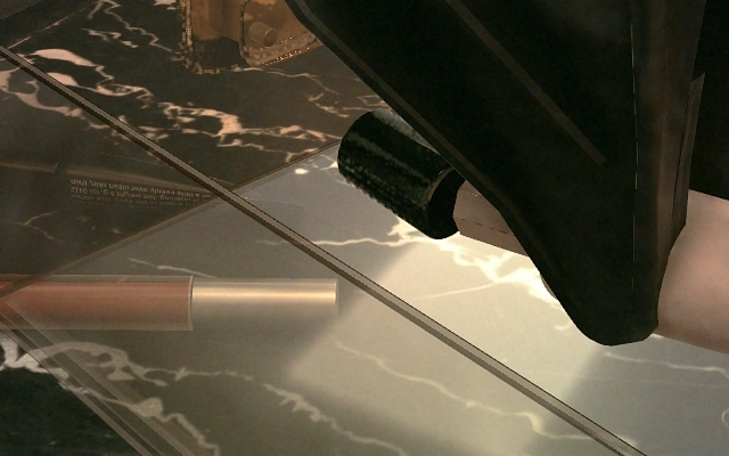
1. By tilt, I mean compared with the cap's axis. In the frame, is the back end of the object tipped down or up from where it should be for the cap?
up

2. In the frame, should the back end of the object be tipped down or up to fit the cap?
down

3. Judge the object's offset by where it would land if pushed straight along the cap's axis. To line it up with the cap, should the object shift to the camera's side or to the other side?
the other side

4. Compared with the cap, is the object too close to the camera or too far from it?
Too close

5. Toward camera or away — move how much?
0.9 mm away from the camera.

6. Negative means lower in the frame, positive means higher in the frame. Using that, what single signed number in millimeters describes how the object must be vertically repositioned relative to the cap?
-1.4 mm

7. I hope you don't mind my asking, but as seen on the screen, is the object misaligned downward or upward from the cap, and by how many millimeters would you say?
Upward, 1.4 mm
